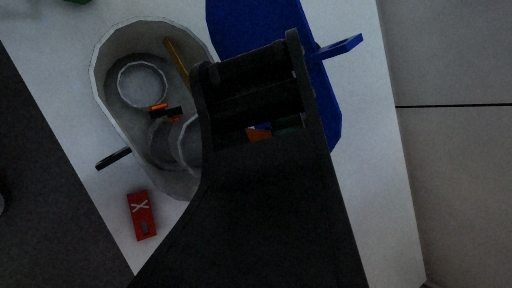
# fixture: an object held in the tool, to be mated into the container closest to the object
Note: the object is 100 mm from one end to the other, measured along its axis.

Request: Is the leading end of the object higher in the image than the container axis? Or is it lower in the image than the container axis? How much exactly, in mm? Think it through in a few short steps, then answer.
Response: Leading end at (199,140), container at (179,144)
Gap along the axis ≈ 75.8 mm
Pushed straight in, it lands at (180,133)
Its miss has a component of 10.5 px up in the image
Scale that way ≈ 0.96 px/mm
Offset = 10.5 / 0.96 = 10.9 mm
=> higher, 10.9 mm
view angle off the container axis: 13°
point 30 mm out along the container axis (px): (185,147)
